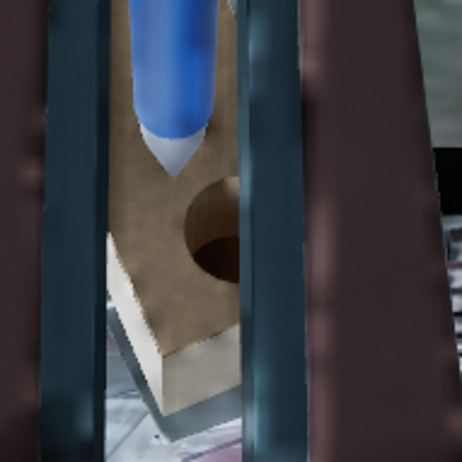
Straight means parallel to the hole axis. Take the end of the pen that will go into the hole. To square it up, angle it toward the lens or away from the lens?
Away from the lens
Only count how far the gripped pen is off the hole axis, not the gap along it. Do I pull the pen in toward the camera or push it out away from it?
Pull it in toward the camera, 4.5 mm.
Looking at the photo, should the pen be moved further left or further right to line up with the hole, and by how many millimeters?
Further right, 7.8 mm
